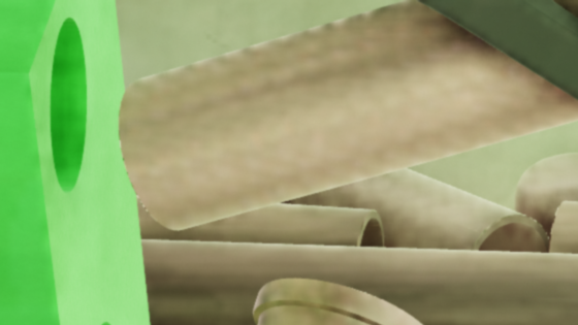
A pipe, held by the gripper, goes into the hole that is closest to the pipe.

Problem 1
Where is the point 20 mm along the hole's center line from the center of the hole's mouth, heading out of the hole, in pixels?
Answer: x=186, y=107
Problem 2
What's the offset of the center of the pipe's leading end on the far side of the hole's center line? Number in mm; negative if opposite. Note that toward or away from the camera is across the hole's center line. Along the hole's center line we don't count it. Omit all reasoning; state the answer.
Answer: -1.4
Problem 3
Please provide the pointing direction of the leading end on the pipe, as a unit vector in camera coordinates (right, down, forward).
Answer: [-0.88, 0.23, 0.41]
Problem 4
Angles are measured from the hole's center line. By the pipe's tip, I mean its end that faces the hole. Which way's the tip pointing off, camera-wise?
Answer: Away from the camera.
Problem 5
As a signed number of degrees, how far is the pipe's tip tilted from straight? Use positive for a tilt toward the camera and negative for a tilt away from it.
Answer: -18°
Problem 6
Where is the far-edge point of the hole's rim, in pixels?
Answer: x=86, y=106
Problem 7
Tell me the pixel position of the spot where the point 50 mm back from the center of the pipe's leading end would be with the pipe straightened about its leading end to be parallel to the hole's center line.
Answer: x=457, y=160
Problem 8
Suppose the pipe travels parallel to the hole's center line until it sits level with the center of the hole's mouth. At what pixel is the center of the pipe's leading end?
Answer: x=66, y=153
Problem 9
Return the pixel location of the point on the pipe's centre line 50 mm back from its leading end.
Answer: x=423, y=79
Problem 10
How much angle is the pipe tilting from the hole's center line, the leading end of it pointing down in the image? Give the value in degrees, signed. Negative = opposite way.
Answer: 15
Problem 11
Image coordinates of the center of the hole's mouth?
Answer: x=68, y=105
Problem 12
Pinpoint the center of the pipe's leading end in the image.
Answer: x=159, y=154
